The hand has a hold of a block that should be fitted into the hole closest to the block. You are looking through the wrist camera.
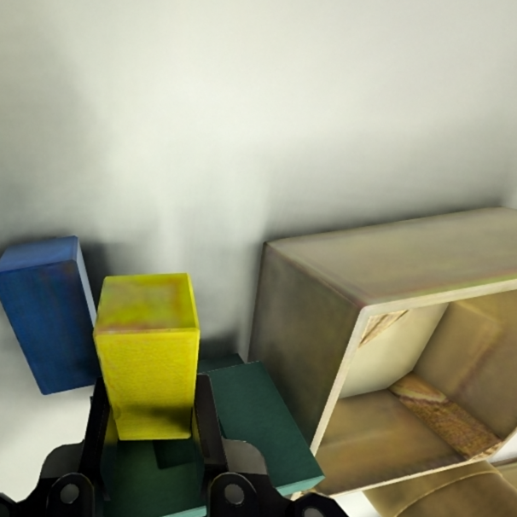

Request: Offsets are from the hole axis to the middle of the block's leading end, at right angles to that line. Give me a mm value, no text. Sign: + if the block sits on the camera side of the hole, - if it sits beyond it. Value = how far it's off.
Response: -5

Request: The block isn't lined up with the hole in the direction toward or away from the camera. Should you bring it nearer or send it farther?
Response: Nearer

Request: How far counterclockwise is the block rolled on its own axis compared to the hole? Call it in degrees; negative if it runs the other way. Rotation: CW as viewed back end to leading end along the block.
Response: -11

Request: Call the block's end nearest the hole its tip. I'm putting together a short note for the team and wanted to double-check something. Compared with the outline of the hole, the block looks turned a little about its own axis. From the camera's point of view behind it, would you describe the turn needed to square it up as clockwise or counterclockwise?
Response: Counterclockwise

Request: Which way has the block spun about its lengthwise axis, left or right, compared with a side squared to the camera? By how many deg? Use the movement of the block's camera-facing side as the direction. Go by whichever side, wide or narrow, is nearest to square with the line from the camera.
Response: Left, 4°

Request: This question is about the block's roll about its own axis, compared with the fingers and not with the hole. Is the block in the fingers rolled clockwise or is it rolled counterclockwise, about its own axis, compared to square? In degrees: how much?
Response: Counterclockwise, 1°
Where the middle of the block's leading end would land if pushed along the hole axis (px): (154, 415)
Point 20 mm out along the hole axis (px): (187, 404)
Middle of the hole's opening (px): (185, 426)

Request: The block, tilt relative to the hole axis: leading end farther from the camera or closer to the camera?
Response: Closer

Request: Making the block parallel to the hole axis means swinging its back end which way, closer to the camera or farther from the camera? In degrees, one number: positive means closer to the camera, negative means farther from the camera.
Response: +6
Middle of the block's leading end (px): (154, 409)
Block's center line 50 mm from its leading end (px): (146, 322)

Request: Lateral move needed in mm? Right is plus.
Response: 13 mm

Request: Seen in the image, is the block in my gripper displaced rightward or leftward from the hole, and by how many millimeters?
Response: Leftward, 13 mm
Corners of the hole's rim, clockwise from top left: (144, 402), (208, 388), (232, 452), (158, 470)
